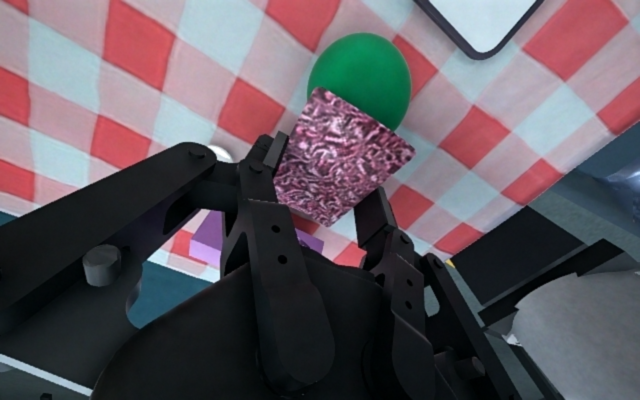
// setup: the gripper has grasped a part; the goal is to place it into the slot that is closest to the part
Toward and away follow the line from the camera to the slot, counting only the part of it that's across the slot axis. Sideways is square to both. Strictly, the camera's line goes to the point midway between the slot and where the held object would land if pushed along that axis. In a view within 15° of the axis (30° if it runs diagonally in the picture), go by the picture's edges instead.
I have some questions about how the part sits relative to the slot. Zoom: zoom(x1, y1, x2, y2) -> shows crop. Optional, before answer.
zoom(150, 90, 390, 330)
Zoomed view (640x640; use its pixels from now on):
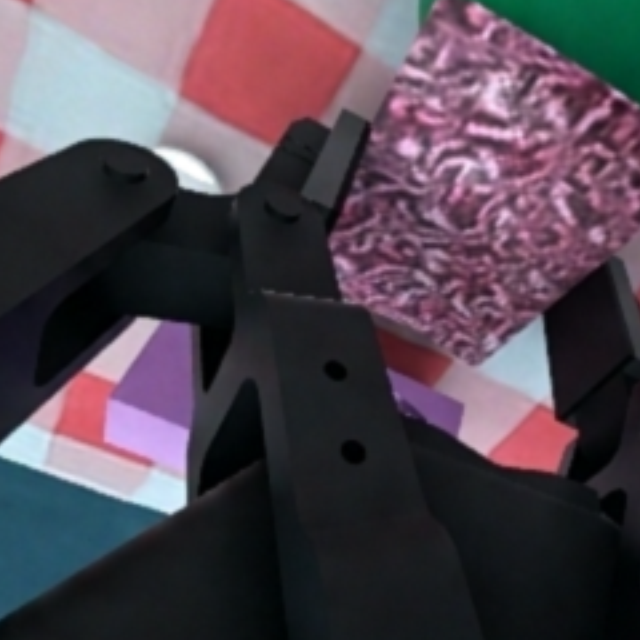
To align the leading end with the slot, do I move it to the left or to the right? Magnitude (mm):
0 mm
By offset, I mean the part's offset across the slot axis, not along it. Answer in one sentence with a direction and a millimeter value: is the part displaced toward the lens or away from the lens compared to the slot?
It is displaced 4 mm away from the lens.
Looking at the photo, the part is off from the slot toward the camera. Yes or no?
No
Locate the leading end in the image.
(387, 321)
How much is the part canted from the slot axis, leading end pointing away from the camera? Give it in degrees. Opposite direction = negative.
0.2
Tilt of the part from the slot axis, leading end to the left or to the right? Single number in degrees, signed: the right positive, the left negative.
-1.4
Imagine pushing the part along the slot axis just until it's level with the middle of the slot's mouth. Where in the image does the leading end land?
(352, 367)
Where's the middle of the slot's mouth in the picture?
(344, 375)
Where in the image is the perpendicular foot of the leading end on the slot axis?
(379, 329)
